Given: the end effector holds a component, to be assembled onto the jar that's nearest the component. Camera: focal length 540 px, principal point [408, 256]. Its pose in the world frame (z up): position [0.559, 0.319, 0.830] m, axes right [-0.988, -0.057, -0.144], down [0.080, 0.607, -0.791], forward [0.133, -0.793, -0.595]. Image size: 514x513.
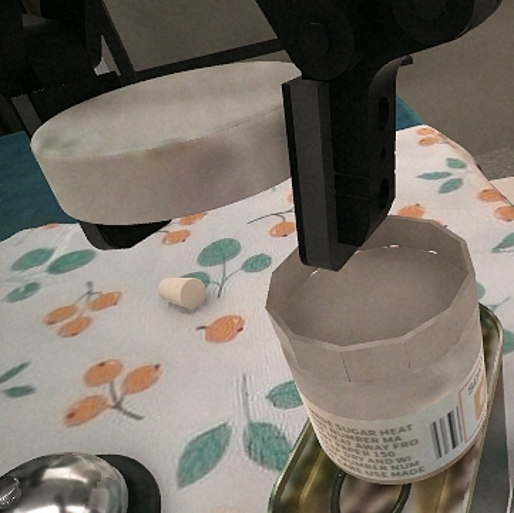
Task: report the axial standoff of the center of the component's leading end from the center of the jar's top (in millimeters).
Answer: 31

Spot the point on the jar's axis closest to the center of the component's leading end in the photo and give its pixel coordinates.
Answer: [339, 152]

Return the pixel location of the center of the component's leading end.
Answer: [201, 159]

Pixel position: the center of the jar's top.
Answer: [368, 272]

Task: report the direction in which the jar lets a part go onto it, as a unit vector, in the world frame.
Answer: [0.00, 0.00, -1.00]

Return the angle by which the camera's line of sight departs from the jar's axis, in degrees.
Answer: 53

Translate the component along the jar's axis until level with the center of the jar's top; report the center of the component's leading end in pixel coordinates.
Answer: [248, 271]

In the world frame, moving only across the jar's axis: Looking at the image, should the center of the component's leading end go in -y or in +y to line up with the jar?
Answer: +y

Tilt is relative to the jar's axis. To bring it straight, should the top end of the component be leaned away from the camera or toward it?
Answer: Lean it 3 degrees toward the camera.

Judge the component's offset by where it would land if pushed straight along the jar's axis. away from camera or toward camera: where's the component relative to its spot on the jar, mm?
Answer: away from camera, 16 mm

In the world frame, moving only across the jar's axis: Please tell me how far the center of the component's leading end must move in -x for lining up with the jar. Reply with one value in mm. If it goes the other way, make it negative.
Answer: +31

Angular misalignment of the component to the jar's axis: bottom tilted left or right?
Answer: Left

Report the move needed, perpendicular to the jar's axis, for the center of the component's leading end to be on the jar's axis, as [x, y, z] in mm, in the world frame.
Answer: [-30.6, 4.2, 0.0]

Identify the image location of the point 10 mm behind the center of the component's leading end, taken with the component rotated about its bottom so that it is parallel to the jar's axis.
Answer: [183, 114]
